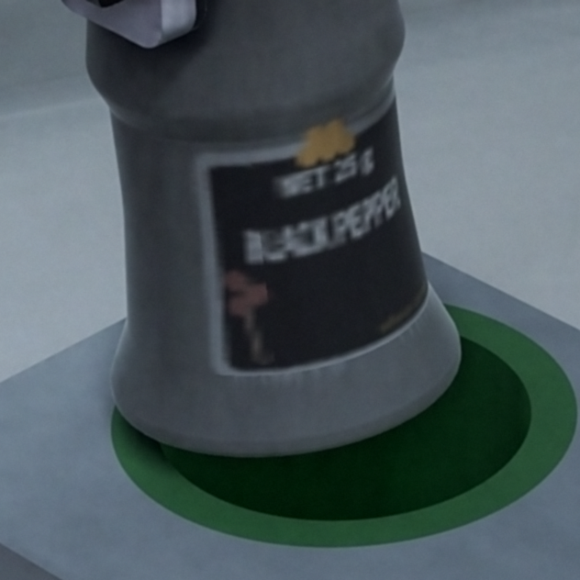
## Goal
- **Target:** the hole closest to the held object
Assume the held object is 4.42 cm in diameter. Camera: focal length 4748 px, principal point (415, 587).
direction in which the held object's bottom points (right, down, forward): [0.10, 0.86, 0.50]
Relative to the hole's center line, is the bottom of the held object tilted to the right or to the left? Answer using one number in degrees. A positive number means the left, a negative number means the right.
-3.5
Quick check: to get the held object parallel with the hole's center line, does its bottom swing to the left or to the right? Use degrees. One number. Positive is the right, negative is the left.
-3.5
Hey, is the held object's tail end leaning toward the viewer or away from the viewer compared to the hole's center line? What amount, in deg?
away, 4.9°
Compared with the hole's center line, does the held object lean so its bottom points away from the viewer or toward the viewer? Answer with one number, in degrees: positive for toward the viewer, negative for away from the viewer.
+4.9
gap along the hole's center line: 5 mm
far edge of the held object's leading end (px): (284, 297)
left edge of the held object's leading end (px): (112, 393)
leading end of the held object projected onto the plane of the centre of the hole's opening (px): (288, 407)
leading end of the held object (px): (287, 375)
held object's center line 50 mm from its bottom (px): (241, 9)
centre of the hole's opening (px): (344, 415)
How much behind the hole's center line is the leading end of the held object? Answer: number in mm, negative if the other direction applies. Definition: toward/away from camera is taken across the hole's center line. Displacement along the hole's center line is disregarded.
+3
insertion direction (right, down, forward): [0.03, 0.82, 0.57]
